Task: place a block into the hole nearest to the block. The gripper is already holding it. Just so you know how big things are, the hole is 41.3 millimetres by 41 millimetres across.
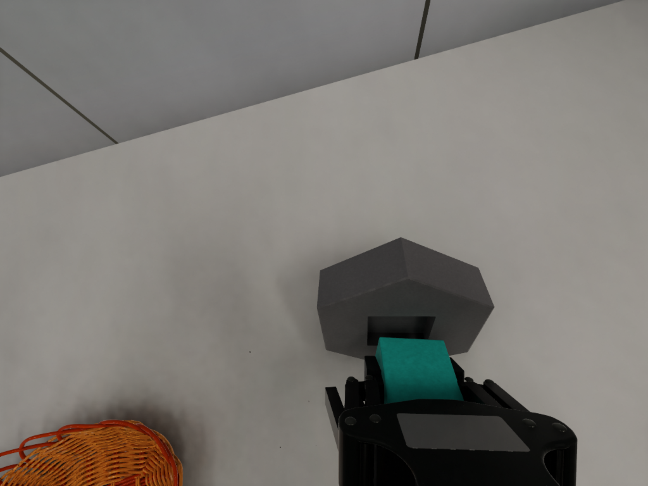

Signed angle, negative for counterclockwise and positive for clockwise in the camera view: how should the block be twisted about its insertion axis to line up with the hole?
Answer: -6.4°

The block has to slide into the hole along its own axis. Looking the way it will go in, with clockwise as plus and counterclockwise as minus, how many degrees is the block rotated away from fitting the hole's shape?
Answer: +6.4°

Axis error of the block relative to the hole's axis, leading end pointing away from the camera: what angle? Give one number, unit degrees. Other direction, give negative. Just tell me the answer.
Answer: 8.5

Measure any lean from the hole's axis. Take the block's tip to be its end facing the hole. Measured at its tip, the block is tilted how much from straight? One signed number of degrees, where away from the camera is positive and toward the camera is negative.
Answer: +8.5°

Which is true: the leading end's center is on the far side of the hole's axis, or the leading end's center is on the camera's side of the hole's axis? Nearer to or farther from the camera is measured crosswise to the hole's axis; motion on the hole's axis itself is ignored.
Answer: Far side

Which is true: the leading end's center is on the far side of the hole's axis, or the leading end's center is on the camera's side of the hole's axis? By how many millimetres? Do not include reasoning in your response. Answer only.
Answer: Far side, 9.3 mm

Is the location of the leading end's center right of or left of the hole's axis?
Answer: Right

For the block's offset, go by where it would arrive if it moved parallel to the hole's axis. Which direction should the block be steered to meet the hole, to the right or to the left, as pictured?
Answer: It should be steered to the left.

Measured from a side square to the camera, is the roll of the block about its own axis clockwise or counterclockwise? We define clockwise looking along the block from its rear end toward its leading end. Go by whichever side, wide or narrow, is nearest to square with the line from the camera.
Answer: Clockwise
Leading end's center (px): [405, 356]
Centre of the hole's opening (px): [398, 332]
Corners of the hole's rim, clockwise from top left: [367, 316], [435, 316], [425, 346], [367, 345]
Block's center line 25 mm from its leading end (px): [413, 394]
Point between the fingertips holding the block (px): [408, 372]
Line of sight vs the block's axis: 58.6°
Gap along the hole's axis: 12.3 mm
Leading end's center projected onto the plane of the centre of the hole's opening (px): [402, 338]
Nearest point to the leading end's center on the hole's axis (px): [400, 350]
